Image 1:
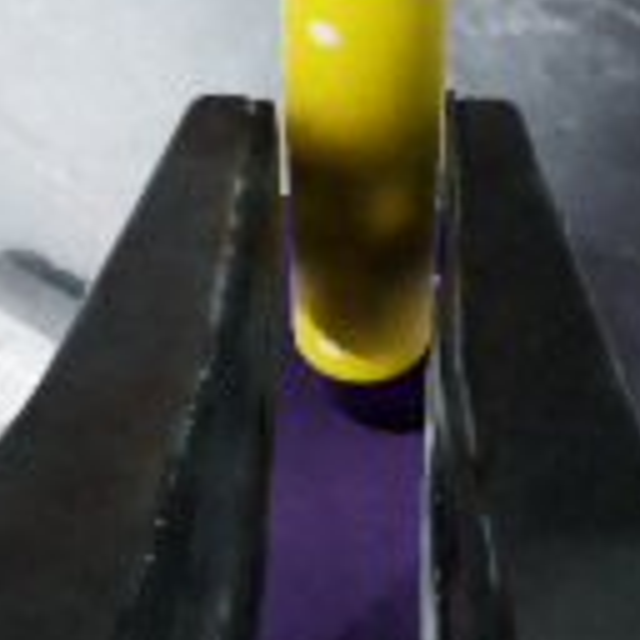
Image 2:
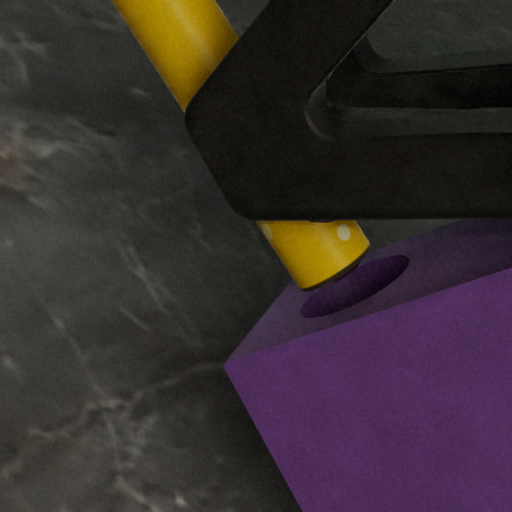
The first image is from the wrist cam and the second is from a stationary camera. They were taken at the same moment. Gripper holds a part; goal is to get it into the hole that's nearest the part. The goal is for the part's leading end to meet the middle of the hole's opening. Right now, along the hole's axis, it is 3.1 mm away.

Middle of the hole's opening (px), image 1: [406, 350]
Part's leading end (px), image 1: [362, 337]
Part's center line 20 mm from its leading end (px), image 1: [362, 173]
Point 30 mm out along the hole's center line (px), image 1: [410, 135]
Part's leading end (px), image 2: [340, 274]
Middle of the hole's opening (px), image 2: [354, 286]
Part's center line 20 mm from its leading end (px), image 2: [250, 134]
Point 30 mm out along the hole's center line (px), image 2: [243, 67]
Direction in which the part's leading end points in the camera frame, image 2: [0.54, 0.80, 0.24]
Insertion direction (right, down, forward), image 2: [0.46, 0.84, 0.30]
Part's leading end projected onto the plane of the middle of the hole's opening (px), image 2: [351, 295]
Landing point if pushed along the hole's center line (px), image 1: [363, 355]

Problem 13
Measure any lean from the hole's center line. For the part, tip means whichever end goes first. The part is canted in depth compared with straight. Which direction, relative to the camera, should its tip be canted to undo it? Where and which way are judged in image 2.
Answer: Away from the camera

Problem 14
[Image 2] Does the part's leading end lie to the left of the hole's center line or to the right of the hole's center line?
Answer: Left

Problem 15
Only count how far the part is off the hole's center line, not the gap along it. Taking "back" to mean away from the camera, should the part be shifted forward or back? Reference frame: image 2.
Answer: back

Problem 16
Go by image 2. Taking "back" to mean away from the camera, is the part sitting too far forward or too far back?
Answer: too far forward

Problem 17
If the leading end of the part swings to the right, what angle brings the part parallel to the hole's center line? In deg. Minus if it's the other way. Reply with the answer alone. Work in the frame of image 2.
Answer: -6

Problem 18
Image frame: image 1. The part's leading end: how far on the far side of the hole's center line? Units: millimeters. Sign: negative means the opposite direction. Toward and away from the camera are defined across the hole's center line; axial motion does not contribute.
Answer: -0.4
